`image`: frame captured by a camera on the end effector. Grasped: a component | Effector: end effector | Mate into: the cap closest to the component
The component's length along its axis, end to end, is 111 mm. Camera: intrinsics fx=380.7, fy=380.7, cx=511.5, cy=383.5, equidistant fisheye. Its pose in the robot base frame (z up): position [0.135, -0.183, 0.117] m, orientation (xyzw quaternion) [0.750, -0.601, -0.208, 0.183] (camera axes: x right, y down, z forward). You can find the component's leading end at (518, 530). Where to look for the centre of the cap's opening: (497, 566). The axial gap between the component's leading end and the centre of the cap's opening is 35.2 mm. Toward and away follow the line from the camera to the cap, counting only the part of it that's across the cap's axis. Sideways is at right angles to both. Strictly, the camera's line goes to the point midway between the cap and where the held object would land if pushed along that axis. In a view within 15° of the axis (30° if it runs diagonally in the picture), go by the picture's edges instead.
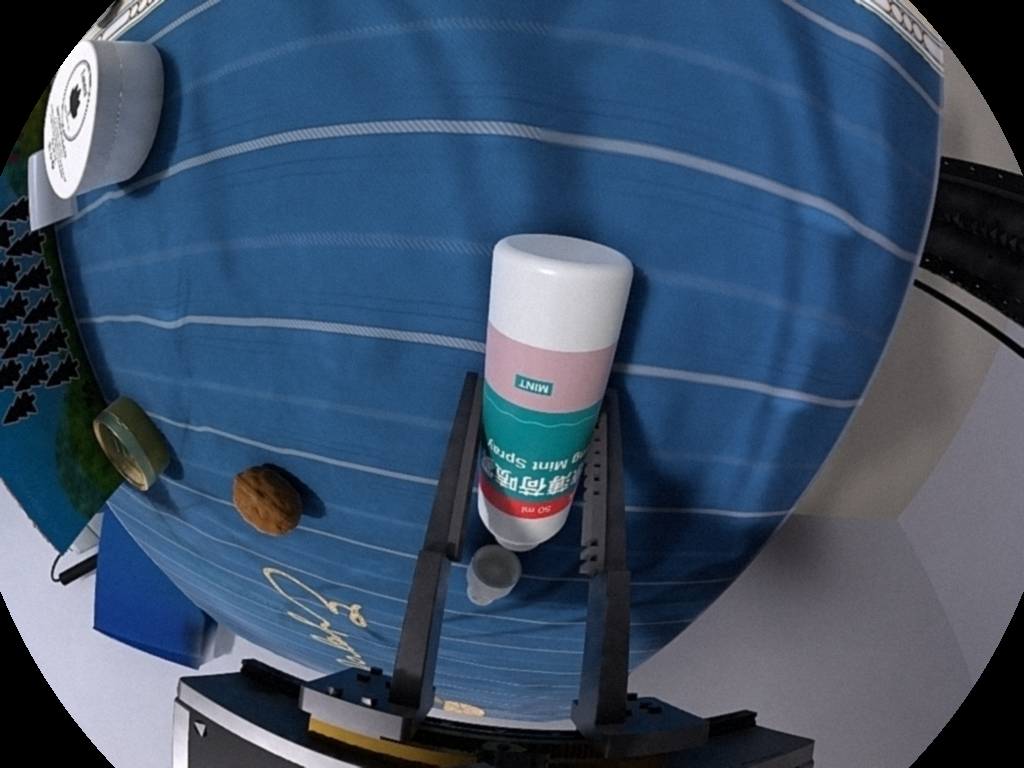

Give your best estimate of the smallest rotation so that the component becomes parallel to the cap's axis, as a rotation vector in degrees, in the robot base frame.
[0, 1, -12]
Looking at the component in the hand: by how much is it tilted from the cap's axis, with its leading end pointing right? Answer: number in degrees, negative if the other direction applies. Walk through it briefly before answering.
Leading end at (518, 530)
50 mm back along its center line: (534, 441)
If it were straight, that would be at (565, 445)
The difference has a component of 28.8 px left
At about 3.11 px/mm, that's 28.8 / 3.11 = 9.3 mm
Its rear end leans asin(9.3 / 50) = 11° that way, so its leading end points right
Answer: 11
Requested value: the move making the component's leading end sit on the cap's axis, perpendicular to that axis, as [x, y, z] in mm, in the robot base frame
[0.0, -0.3, -1.6]
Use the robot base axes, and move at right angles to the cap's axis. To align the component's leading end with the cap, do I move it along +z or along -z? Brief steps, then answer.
Move right ≈ -0.2 mm, along [-0.10, -0.94, 0.32]
Move farther from the camera ≈ 1.6 mm, along [-0.03, -0.32, -0.95]
z: -0.2 × 0.32 + 1.6 × -0.95 = -1.6 mm
Answer: -z
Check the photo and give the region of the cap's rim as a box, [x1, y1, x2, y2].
[474, 546, 518, 586]
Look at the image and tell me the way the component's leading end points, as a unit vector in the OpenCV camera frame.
[-0.09, 0.83, 0.55]
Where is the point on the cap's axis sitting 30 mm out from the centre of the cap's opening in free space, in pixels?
(515, 534)
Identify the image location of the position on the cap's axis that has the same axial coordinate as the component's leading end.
(519, 527)
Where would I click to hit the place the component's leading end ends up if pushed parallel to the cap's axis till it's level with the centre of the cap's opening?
(496, 568)
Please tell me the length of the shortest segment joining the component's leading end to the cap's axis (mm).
1.6
